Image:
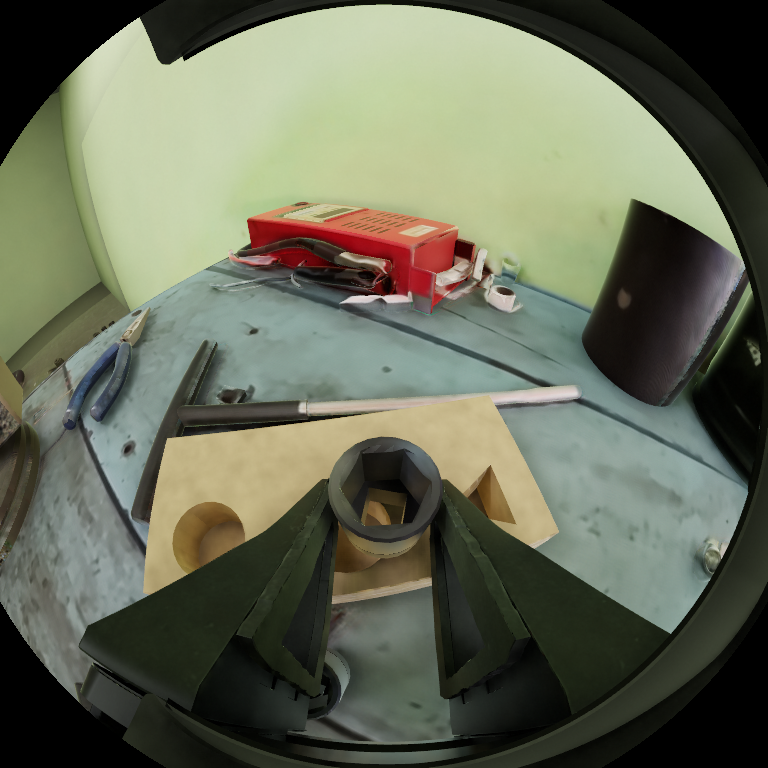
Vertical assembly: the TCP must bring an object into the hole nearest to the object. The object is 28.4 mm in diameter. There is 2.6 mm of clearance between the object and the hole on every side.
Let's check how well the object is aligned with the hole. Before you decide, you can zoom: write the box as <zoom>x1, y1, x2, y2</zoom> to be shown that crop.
<zoom>260, 380, 570, 690</zoom>
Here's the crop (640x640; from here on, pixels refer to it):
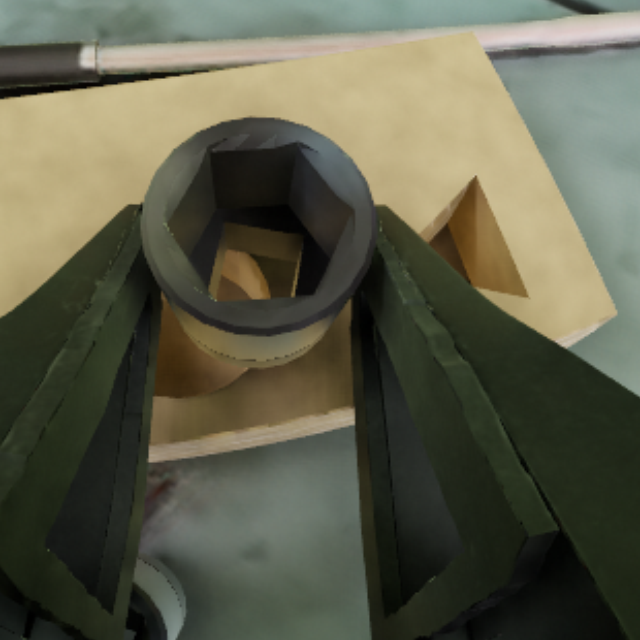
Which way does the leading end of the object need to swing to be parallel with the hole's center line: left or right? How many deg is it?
Left, 1°
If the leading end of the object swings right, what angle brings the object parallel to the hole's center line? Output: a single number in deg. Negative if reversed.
-1
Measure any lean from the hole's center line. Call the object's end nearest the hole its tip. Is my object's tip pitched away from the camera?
Yes.
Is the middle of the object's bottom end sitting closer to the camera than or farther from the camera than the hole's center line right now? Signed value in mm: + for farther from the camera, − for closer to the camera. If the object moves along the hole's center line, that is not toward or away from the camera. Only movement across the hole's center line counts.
1
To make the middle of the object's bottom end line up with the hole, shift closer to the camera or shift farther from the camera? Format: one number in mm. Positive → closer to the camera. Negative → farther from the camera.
1
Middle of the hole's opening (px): (176, 307)
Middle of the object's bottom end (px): (255, 289)
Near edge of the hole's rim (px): (185, 398)
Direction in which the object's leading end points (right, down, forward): [-0.01, 0.63, 0.78]
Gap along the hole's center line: 4 mm
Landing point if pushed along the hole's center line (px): (254, 297)
